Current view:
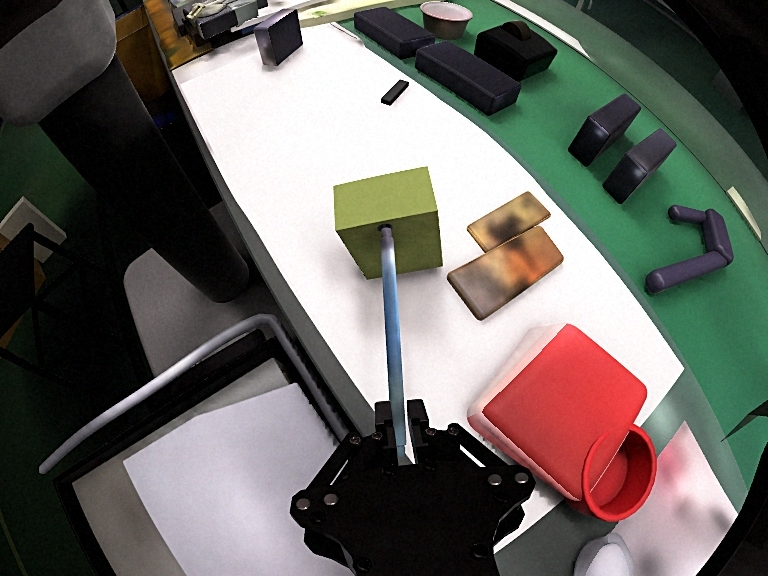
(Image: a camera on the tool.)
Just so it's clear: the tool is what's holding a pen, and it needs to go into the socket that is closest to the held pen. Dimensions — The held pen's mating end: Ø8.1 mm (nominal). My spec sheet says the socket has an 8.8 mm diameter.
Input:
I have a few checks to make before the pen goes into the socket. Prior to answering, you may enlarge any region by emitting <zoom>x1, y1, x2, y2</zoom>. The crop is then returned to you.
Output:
<zoom>320, 210, 420, 310</zoom>
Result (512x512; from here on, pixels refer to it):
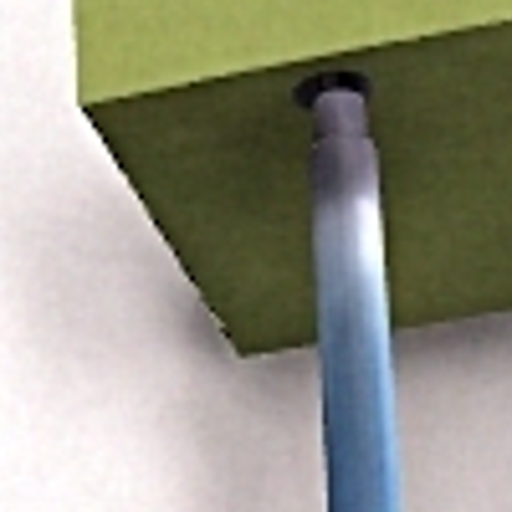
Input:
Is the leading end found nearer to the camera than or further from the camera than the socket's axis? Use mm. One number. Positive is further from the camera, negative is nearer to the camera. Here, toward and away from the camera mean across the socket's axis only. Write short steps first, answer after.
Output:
Leading end at (339, 100), socket at (332, 92)
Gap along the axis ≈ 2.9 mm
Pushed straight in, it lands at (336, 80)
Its miss has a component of 11.7 px nearer to the camera
Scale that way ≈ 4.36 px/mm
Offset = 11.7 / 4.36 = 2.7 mm
So: -2.7
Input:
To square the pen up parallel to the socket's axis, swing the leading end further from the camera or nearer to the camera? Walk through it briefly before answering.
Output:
If it were straight, the pen would be seen about 59° from end-on
It's seen about 64° from end-on
Its rear end leans 64 - 59 = 5° further from the camera, so its leading end points nearer to the camera
So: Further
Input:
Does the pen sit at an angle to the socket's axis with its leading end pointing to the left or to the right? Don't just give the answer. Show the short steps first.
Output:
Leading end at (339, 100)
30 mm back along its center line: (354, 338)
If it were straight, that would be at (369, 327)
The difference has a component of 16.3 px to the left
At about 8.88 px/mm, that's 16.3 / 8.88 = 1.8 mm
Its rear end leans asin(1.8 / 30) = 3° that way, so its leading end points to the right
So: Right
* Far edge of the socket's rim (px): (335, 111)
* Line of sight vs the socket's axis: 58°
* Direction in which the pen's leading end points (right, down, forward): [-0.05, -0.96, 0.28]
